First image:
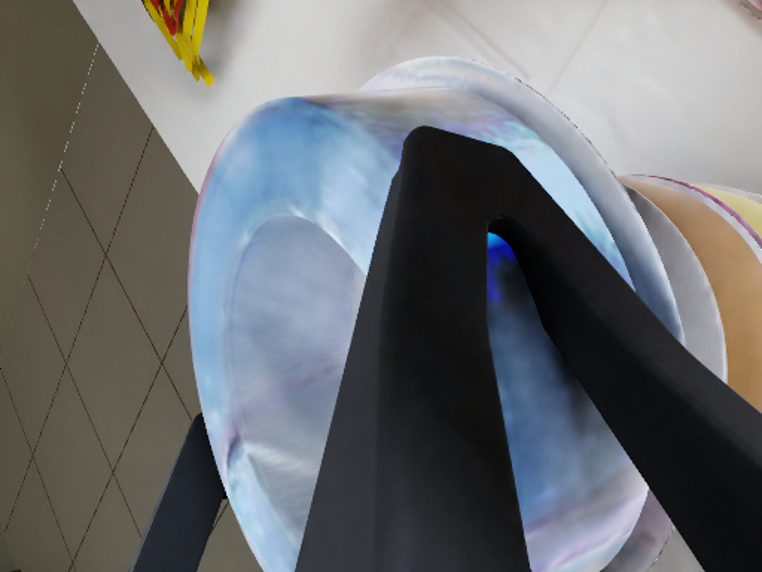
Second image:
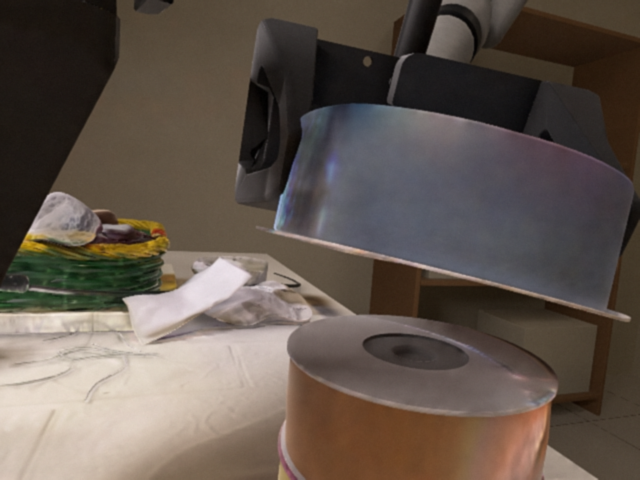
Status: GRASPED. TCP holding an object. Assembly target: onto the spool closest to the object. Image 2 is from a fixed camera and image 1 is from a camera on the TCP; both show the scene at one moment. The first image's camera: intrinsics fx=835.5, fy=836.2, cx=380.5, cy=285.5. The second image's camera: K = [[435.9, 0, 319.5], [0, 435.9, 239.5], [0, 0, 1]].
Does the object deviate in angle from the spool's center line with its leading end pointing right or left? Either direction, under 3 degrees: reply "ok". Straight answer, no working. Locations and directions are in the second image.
left
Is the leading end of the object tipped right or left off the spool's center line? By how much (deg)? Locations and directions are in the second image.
7 degrees left
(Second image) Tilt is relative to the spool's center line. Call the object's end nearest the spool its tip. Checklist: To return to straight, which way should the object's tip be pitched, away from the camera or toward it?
The tip should be pitched 7° away from the camera.
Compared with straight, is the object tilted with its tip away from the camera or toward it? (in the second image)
It's tilted with its tip toward the camera.
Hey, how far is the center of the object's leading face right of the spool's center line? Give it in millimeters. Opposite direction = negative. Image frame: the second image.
-0.5
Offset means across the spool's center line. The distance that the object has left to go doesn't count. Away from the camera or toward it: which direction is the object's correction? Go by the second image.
Away from the camera.
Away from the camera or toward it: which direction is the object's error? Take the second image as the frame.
Toward the camera.
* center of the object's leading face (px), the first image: (451, 344)
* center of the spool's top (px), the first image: (536, 357)
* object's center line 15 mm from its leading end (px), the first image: (379, 365)
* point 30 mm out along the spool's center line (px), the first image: (418, 371)
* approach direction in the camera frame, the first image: [0.73, -0.02, 0.68]
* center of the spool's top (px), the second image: (414, 349)
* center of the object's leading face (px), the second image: (419, 271)
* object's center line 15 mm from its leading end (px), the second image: (432, 214)
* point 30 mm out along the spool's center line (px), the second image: (424, 239)
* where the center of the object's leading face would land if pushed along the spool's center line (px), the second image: (412, 353)
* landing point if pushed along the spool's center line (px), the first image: (533, 336)
